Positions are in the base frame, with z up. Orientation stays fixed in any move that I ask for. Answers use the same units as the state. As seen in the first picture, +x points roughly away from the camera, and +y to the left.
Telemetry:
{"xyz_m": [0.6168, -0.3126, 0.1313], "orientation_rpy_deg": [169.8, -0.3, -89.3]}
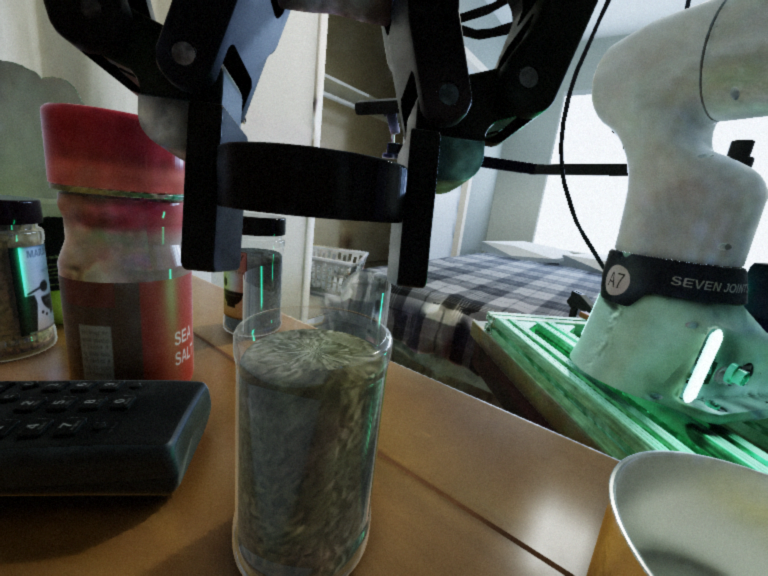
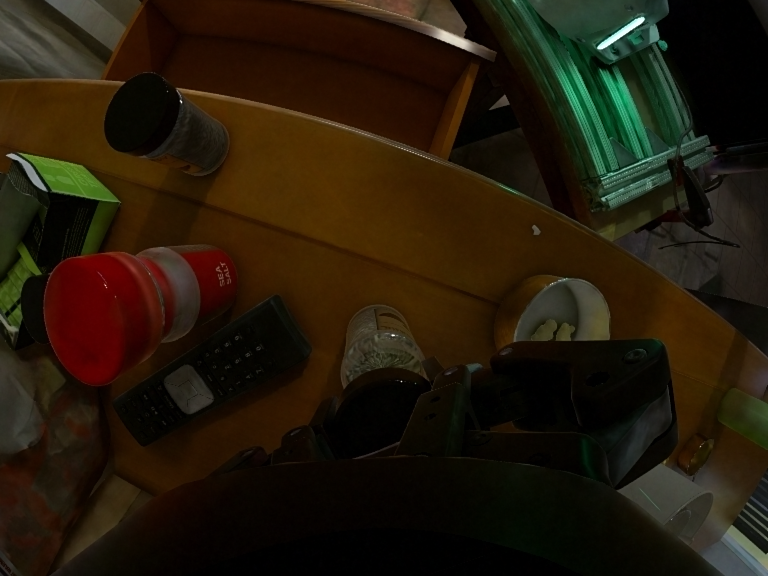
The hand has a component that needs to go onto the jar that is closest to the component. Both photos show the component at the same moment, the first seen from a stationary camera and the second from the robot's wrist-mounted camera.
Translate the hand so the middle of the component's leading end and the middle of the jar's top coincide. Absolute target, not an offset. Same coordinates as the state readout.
[0.6211, -0.3146, 0.0992]

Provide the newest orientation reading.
[169.8, -0.3, -89.3]
